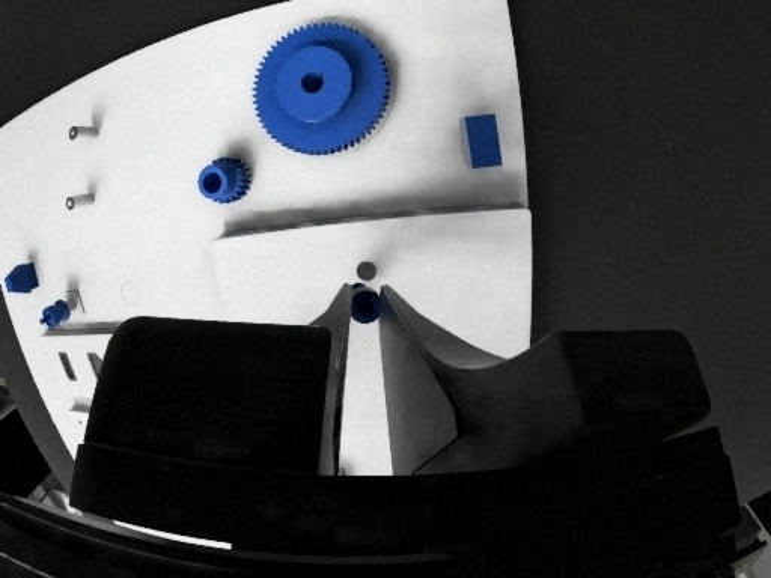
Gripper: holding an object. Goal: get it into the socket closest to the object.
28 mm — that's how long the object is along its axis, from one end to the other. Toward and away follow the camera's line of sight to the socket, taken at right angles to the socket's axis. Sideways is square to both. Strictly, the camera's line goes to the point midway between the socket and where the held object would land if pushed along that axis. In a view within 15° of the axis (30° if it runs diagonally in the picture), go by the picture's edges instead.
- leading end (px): (358, 291)
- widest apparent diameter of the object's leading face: 19 px
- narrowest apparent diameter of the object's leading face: 18 px
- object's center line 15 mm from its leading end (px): (362, 299)
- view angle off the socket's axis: 17°
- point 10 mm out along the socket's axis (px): (364, 277)
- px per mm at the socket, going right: 2.2
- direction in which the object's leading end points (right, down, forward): [-0.17, -0.20, 0.97]
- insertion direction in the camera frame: [0.06, -0.32, 0.95]
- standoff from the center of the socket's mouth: 7.4 mm
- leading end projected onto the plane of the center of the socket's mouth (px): (360, 286)
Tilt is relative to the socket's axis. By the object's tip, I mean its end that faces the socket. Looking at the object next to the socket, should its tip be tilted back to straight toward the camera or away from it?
Its tip should be tilted back toward the camera.
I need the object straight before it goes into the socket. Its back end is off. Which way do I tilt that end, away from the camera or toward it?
Away from the camera.
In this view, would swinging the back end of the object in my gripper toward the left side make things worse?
No
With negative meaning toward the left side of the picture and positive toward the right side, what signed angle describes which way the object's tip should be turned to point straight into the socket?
+10°
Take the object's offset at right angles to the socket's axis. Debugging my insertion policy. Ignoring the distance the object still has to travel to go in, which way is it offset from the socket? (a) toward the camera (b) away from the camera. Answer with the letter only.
b
